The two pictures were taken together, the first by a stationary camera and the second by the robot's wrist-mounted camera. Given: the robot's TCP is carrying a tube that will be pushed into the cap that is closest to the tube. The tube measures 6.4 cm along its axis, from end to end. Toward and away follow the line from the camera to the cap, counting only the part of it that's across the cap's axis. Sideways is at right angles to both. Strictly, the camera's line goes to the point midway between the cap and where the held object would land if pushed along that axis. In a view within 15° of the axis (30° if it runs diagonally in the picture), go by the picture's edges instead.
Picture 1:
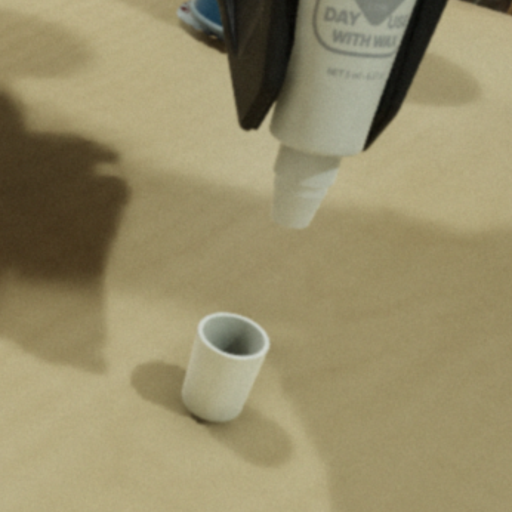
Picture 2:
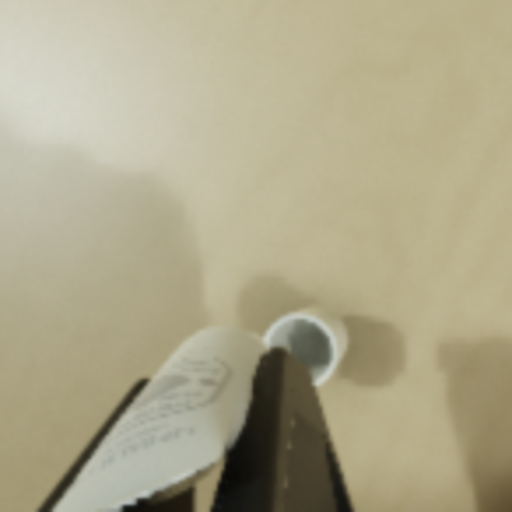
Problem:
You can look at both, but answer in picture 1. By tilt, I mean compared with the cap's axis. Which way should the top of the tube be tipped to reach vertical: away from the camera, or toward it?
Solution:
toward

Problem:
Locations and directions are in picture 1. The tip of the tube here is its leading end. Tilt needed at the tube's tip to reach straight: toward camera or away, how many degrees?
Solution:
Away, 5°

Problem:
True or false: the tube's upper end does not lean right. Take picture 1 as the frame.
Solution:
true

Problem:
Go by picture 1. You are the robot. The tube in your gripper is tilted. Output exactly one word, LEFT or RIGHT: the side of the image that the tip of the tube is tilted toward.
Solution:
RIGHT

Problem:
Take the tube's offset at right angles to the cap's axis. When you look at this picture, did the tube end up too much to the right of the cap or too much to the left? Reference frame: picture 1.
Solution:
right

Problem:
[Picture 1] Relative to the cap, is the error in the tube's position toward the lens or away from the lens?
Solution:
Toward the lens
